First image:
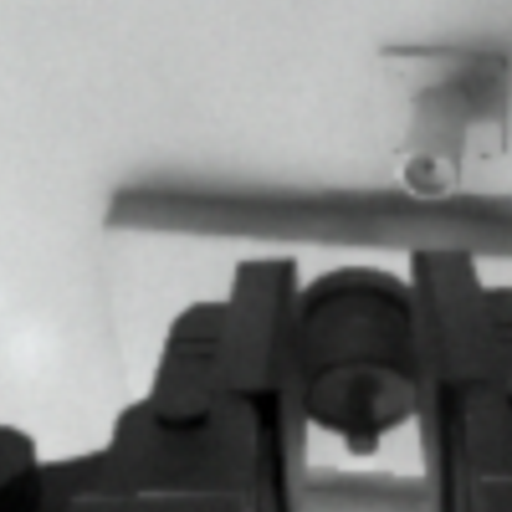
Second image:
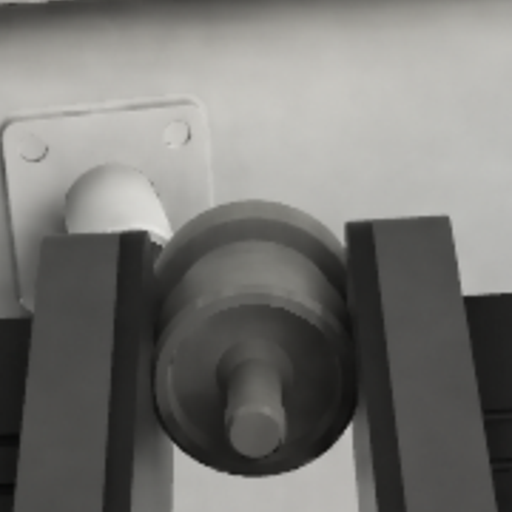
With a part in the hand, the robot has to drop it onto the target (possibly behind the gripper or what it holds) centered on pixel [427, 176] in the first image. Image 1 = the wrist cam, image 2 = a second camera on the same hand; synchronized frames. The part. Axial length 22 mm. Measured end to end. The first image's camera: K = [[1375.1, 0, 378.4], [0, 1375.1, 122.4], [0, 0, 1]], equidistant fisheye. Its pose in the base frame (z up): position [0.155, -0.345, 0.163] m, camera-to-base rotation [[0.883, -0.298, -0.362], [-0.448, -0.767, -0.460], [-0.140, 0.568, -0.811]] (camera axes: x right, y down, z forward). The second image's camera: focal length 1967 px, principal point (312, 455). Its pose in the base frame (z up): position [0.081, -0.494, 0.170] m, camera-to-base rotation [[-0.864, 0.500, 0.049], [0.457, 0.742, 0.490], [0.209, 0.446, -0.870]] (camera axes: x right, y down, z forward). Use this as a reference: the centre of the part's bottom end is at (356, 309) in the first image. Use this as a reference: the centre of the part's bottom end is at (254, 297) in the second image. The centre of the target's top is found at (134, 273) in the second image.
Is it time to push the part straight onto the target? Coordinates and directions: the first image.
Not yet. Swing the part's tail end 10 deg left, pivoting on its leading end. Shift the part 5 mm right and 6 mm towards the camera. Then guide it straight on.
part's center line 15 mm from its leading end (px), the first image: (360, 400)
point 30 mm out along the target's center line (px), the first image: (397, 337)
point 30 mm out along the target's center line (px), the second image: (192, 437)
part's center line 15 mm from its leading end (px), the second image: (254, 385)
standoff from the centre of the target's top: 20 mm
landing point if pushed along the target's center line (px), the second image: (208, 202)
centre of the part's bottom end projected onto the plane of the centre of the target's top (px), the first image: (379, 205)
